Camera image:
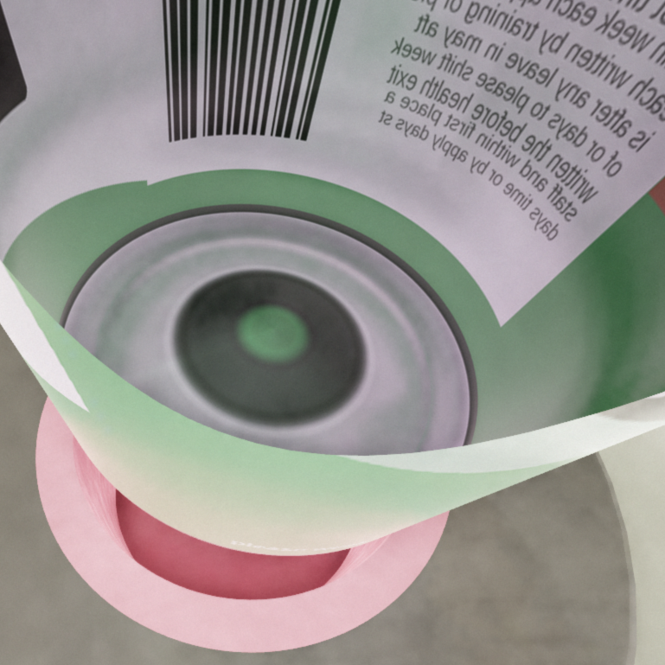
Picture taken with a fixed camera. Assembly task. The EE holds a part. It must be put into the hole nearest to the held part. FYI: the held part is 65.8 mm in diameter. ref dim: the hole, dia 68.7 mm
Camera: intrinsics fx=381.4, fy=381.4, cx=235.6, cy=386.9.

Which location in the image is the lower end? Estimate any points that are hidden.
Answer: (269, 347)
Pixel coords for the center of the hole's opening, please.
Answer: (247, 408)
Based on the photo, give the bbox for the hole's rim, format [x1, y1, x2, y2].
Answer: [73, 294, 418, 599]
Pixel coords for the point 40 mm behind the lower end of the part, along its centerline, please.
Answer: (357, 46)
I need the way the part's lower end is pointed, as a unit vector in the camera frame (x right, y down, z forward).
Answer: [-0.10, 0.51, 0.86]
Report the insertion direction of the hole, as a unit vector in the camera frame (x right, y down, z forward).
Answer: [-0.04, 0.57, 0.82]
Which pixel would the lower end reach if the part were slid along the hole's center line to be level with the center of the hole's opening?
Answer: (259, 403)
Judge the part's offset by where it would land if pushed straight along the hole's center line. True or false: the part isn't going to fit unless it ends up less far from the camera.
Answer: True
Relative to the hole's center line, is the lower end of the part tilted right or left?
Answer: Left
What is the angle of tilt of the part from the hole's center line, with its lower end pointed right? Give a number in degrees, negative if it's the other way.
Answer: -4
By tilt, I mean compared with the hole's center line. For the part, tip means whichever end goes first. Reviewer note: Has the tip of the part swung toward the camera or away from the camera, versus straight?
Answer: The tip has swung 3° away from the camera.
